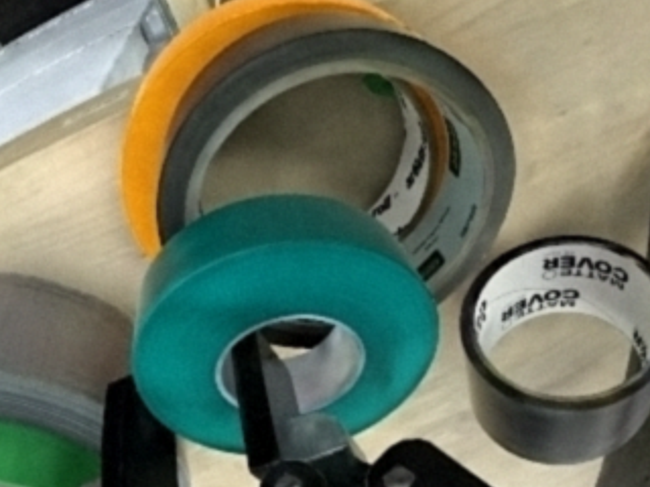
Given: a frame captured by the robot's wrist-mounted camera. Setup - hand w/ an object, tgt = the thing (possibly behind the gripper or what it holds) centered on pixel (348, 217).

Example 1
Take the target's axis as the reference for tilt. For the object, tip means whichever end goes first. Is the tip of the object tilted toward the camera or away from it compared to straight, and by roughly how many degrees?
Away from the camera, 2°
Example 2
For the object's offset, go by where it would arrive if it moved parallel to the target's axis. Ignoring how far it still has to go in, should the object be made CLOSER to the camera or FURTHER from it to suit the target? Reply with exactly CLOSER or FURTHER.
CLOSER
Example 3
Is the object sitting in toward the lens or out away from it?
out
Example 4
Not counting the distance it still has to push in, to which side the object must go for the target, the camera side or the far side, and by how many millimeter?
To the camera side, 18 mm.
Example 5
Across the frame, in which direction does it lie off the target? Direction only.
left
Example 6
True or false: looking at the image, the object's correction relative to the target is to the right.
True
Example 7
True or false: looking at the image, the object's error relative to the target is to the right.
False
